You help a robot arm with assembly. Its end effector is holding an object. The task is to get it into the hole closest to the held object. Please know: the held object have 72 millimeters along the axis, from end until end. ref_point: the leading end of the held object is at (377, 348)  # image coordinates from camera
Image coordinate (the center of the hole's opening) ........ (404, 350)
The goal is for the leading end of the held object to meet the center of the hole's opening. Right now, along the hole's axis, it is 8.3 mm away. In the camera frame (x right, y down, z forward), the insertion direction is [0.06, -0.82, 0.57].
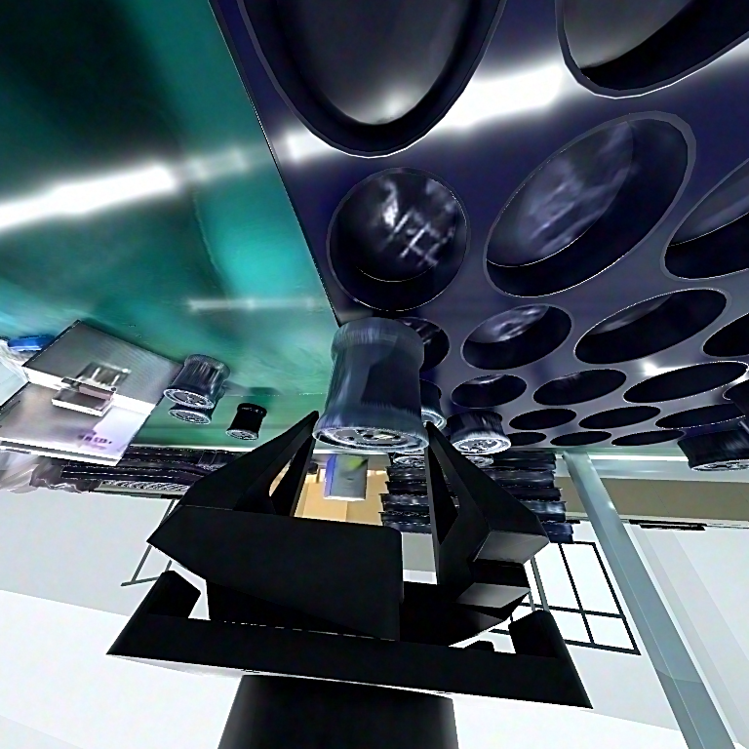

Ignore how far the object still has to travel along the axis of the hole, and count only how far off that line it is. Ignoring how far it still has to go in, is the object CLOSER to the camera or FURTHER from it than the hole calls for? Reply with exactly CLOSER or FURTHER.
CLOSER
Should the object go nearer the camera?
No
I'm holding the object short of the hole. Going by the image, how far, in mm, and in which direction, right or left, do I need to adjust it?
21.4 mm, right
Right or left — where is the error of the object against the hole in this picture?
Left
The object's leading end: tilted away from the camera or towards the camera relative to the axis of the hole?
Towards
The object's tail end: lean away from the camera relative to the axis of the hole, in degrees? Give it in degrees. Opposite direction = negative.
6
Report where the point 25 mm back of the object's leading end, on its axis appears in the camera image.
(375, 376)
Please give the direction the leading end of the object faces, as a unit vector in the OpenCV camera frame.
[0.07, -0.88, 0.47]
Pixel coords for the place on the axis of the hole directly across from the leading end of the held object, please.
(404, 358)
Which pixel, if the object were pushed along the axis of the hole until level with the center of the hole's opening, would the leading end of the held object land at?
(378, 340)
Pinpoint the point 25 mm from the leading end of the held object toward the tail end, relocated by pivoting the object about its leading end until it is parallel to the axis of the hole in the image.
(376, 374)
